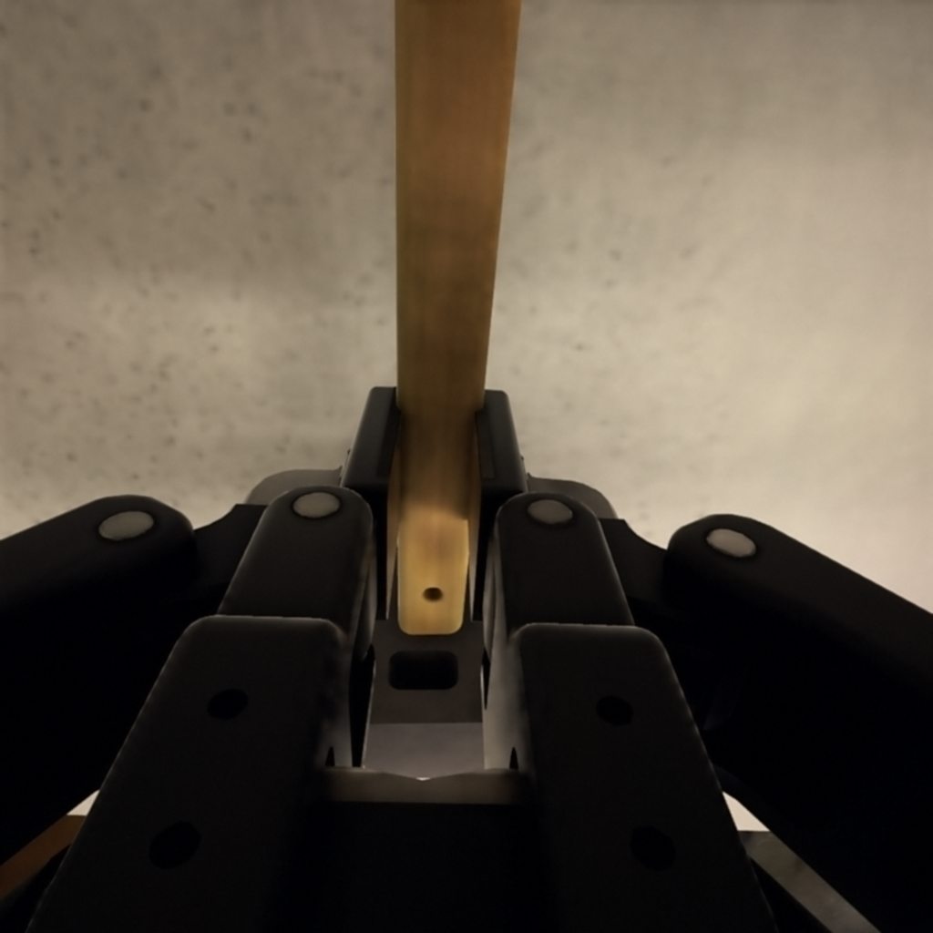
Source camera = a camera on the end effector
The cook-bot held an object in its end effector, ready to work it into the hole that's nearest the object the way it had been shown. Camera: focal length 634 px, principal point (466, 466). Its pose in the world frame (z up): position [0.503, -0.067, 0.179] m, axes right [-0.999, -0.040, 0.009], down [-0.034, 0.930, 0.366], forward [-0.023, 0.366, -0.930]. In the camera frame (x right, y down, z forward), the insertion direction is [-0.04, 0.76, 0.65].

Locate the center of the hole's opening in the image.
(423, 669)
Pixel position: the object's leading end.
(429, 624)
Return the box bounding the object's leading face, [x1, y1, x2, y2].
[400, 610, 460, 639]
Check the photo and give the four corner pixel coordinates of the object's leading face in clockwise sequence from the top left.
(400, 611), (457, 610), (460, 637), (400, 639)
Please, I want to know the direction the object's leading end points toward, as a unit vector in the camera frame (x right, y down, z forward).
[-0.06, 0.82, 0.57]
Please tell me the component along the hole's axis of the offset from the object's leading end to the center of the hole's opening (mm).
5.9
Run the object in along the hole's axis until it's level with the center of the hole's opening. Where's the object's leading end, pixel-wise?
(429, 640)
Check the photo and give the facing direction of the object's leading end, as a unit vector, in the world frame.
[0.02, 0.97, -0.23]
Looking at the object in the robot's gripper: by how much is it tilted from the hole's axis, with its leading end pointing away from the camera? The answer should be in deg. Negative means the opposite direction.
-6
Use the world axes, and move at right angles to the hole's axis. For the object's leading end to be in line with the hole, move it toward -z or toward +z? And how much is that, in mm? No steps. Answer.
6.6 mm +z
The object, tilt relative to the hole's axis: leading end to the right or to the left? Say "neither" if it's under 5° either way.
neither
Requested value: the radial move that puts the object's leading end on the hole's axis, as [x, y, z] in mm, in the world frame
[1.0, 2.3, 6.6]
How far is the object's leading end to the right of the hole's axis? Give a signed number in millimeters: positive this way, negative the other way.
1.3
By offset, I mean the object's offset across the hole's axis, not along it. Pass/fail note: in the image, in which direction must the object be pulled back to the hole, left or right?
Left
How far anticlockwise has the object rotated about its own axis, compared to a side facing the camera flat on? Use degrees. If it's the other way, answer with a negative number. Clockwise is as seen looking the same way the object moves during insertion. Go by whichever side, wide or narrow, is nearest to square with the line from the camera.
4
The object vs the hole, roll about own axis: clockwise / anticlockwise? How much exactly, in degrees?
2° anticlockwise
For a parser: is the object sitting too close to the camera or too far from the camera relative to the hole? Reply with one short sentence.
It is too far from the camera.
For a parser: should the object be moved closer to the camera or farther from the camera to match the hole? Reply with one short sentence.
It should be moved closer to the camera.
